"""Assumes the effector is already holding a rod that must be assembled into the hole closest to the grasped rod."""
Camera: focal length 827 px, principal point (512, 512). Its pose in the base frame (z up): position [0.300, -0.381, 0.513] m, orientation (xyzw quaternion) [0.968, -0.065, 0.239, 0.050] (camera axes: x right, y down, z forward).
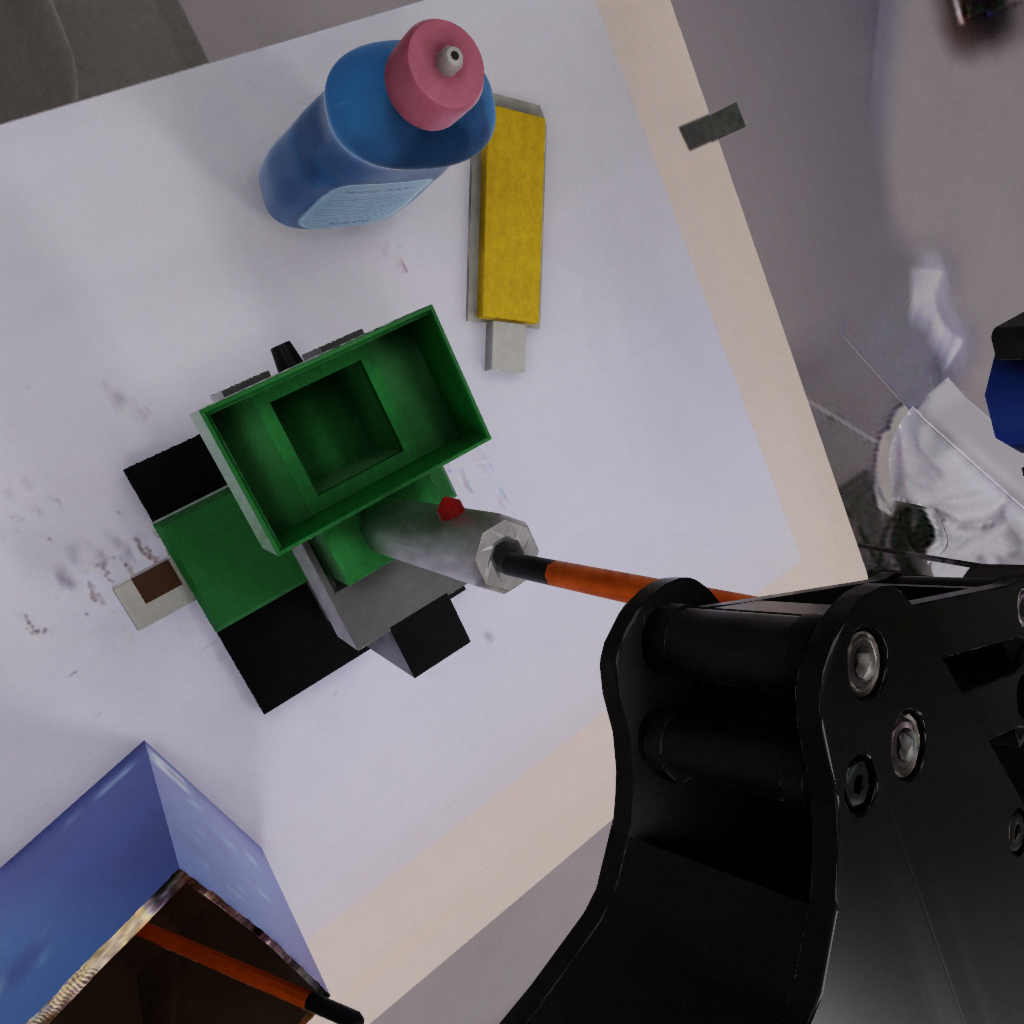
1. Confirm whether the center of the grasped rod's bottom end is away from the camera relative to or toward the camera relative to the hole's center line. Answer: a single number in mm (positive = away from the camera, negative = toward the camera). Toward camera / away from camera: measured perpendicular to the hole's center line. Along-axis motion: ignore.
-2.7

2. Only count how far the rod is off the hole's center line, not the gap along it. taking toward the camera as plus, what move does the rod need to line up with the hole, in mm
-2.7 mm

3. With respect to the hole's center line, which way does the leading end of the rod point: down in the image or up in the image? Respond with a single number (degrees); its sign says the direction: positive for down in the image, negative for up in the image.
1

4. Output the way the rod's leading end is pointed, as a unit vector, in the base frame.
[-0.03, -0.01, -1.00]

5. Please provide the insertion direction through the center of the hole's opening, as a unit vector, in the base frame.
[0.00, 0.00, -1.00]

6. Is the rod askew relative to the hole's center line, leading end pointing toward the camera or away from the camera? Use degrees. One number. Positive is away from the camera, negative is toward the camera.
-2

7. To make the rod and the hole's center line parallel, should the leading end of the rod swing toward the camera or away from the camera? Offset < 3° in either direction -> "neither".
neither

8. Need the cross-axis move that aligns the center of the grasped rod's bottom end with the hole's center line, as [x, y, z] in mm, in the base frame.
[3.4, 1.3, 0.0]
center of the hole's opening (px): (507, 555)
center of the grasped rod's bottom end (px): (506, 563)
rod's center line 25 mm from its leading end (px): (550, 572)
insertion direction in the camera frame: [-0.47, -0.07, 0.88]
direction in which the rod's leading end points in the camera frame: [-0.50, -0.05, 0.87]
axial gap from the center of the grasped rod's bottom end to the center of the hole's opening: 5.8 mm
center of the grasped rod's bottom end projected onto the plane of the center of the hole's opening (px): (498, 561)
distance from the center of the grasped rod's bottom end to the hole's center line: 3.7 mm
